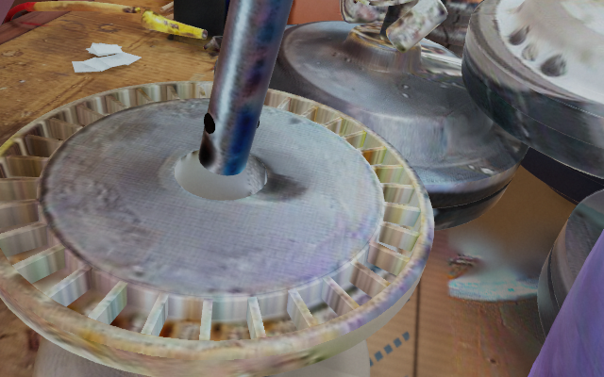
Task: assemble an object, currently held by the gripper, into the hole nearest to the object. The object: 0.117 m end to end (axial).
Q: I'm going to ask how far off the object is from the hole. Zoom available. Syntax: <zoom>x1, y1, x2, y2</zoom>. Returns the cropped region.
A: <zoom>70, 0, 340, 270</zoom>
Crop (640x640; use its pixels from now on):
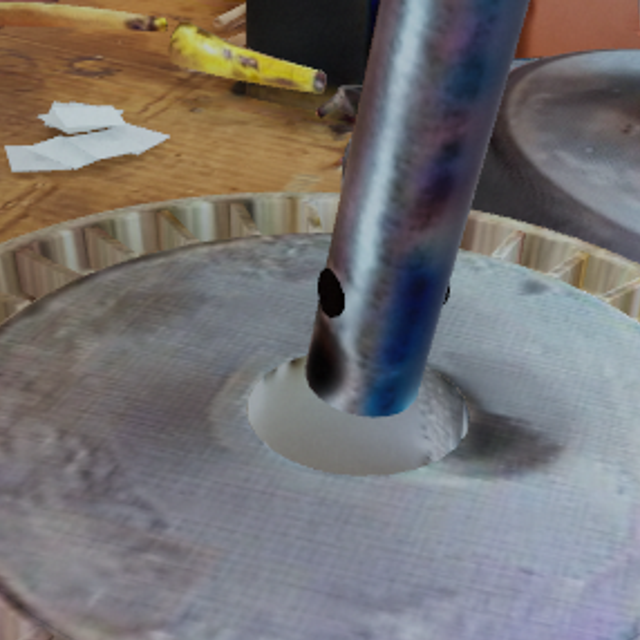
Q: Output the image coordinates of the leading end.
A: [361, 381]
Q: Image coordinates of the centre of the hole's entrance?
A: [360, 408]
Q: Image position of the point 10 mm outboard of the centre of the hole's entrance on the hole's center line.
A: [364, 340]
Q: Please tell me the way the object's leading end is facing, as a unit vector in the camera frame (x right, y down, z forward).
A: [-0.29, 0.74, 0.61]
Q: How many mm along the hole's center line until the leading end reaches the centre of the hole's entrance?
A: 4.3 mm
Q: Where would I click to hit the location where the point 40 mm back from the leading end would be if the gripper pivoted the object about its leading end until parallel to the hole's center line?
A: [380, 56]
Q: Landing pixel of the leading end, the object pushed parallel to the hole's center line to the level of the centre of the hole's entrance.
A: [360, 410]
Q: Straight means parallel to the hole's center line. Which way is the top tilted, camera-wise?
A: Toward the camera.
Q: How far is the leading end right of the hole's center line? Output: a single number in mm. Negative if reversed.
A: 0.0
